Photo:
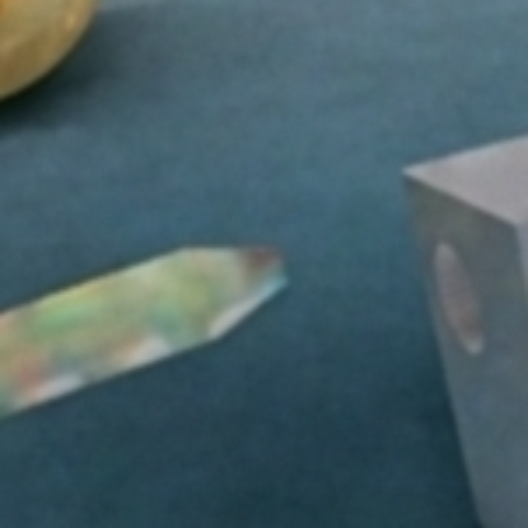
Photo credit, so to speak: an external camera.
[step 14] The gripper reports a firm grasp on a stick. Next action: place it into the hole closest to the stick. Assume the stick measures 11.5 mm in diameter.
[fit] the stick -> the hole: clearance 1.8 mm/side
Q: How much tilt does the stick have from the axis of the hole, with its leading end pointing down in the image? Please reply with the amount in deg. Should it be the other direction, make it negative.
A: -1

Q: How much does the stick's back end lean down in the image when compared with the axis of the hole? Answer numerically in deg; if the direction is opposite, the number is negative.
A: 1

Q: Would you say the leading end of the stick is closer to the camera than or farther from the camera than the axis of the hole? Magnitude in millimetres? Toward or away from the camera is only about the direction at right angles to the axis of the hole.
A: 2.5 mm closer

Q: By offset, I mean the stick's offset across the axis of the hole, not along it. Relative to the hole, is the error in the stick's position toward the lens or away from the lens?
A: Toward the lens

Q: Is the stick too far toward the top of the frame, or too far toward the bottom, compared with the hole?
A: Too far toward the top

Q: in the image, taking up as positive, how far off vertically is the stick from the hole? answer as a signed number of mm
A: +10.8 mm
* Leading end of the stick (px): (283, 265)
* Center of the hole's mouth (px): (458, 298)
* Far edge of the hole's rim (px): (442, 301)
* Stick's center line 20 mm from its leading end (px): (130, 318)
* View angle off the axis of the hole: 73°
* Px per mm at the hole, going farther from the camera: 2.2
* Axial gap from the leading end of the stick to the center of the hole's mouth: 21.1 mm
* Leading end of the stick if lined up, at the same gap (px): (306, 348)
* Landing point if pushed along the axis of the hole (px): (439, 218)
